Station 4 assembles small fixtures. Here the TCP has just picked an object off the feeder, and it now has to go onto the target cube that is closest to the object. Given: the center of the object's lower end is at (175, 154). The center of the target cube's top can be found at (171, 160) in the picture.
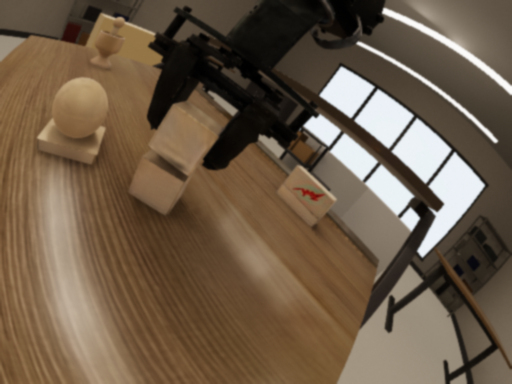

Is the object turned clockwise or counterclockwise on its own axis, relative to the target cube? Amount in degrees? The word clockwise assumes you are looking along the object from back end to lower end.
counterclockwise, 1.0 degrees

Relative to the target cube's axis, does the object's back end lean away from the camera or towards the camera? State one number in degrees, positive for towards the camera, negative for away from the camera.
-2.8

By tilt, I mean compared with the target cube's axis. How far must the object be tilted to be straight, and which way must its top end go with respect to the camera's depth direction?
2.8 degrees, top end toward the camera

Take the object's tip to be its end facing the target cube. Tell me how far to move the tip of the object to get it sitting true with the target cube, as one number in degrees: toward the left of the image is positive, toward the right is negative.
-6.3°

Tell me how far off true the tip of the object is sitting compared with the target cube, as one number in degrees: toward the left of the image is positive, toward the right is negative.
6.3°

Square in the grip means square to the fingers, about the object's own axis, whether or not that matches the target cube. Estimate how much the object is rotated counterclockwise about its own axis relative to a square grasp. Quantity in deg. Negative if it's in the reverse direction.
-1.7
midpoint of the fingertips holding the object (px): (183, 142)
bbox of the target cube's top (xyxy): [141, 142, 198, 182]
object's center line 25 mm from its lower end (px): (197, 121)
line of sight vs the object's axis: 66.7 degrees
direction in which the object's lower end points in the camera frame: [-0.63, 0.71, 0.31]
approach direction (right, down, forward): [-0.55, 0.73, 0.40]
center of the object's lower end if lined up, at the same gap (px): (175, 153)
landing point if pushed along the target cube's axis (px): (171, 161)
